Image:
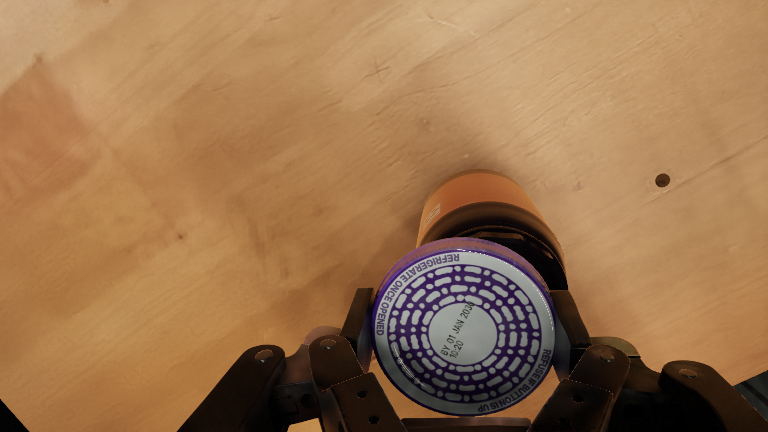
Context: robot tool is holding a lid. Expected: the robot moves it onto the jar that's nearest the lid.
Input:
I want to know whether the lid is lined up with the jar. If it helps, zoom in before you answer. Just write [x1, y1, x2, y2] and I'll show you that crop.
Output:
[300, 82, 650, 432]
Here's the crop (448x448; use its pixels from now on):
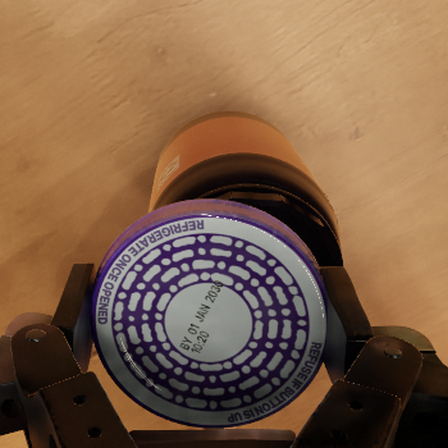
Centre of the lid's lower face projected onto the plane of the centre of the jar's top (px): (205, 275)

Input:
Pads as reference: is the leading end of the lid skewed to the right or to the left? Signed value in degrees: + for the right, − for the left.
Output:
-1

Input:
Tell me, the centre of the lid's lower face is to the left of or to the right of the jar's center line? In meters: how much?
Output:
Left, 0.0133 m

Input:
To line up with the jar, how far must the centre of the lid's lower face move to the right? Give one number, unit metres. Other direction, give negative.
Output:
0.0133
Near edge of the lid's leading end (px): (191, 198)
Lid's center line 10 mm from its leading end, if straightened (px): (208, 326)

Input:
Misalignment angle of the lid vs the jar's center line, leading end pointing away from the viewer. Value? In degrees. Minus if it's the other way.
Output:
1

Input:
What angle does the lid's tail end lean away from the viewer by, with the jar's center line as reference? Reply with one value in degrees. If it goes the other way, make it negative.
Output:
-1

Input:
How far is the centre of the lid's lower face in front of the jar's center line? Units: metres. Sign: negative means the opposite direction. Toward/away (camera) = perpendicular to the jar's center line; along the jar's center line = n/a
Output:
0.0050
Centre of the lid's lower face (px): (207, 309)
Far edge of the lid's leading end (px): (221, 411)
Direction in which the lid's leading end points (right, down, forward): [0.13, -0.25, 0.96]
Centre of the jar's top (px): (248, 285)
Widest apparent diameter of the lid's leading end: 236 px
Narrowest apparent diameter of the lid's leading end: 213 px
